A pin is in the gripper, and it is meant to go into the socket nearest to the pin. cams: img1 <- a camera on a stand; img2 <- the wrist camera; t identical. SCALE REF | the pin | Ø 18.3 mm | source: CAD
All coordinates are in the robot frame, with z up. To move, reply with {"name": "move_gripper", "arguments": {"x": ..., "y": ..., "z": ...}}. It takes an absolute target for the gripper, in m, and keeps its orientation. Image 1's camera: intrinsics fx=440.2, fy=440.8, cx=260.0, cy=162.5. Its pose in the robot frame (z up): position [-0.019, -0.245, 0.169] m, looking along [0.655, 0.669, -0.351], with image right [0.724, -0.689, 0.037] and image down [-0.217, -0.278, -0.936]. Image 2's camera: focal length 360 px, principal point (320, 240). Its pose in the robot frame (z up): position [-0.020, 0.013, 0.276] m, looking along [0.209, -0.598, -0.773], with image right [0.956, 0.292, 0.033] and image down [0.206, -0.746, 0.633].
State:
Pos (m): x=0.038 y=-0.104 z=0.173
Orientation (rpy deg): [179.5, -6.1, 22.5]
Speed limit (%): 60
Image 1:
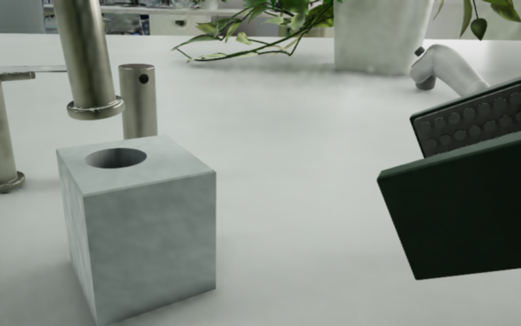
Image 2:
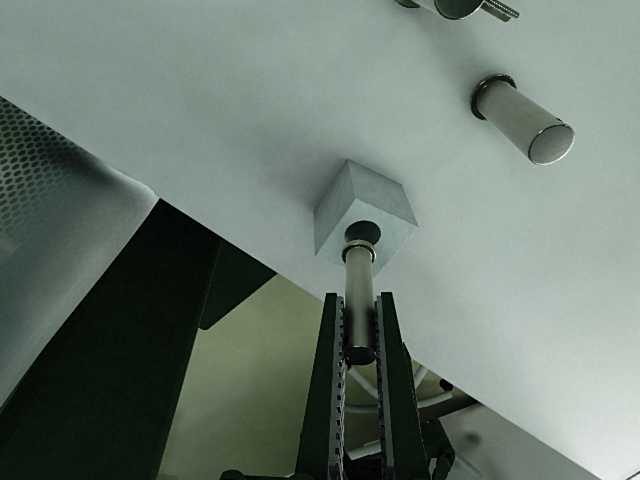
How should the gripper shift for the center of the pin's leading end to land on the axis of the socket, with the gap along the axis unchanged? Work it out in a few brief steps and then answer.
Now at x=0.038 y=-0.104 z=0.173
Move by x=0.005 y=-0.001 z=0.000
x: 0.038 + 0.005 = 0.043
y: -0.104 - 0.001 = -0.105
z: 0.173 + 0.000 = 0.173
Answer: {"name": "move_gripper", "arguments": {"x": 0.043, "y": -0.105, "z": 0.173}}
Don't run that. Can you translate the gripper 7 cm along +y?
{"name": "move_gripper", "arguments": {"x": 0.038, "y": -0.034, "z": 0.173}}
